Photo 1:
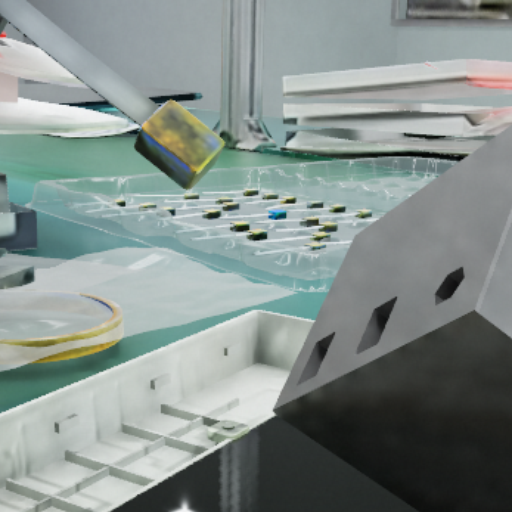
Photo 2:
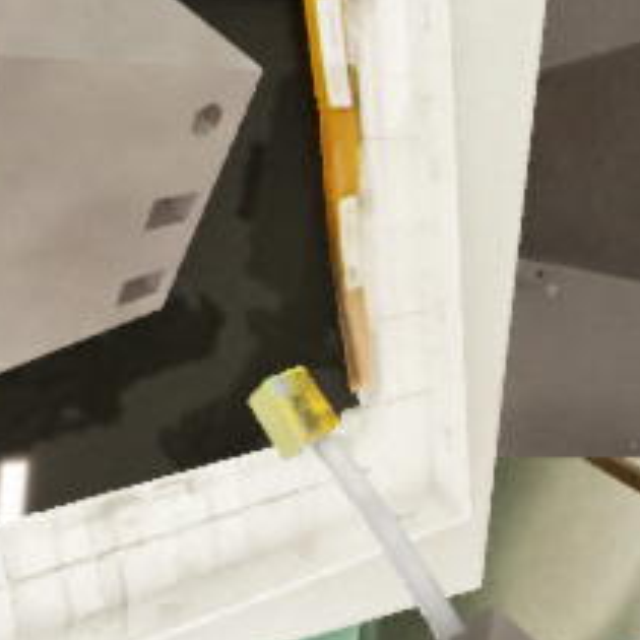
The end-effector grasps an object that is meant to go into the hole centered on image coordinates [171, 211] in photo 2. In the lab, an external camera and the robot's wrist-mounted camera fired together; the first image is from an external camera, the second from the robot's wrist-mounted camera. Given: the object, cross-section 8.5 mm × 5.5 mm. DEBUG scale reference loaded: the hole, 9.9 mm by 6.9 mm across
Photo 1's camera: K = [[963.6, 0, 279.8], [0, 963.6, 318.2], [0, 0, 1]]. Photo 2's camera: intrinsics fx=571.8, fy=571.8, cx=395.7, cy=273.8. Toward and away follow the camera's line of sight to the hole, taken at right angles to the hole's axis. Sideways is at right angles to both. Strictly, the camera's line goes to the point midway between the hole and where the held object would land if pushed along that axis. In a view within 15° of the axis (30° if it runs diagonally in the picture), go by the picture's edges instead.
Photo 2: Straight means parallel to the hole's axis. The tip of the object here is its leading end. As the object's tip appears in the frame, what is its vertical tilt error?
Tip tilted up
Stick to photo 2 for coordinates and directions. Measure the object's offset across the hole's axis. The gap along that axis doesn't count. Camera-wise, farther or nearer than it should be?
Nearer
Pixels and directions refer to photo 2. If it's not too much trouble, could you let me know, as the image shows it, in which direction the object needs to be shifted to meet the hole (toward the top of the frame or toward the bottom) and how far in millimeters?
Toward the top of the frame, 8.7 mm
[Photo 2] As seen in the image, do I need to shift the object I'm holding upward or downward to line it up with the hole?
upward
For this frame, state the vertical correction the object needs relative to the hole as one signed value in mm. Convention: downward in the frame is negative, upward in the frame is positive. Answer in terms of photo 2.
+8.7 mm
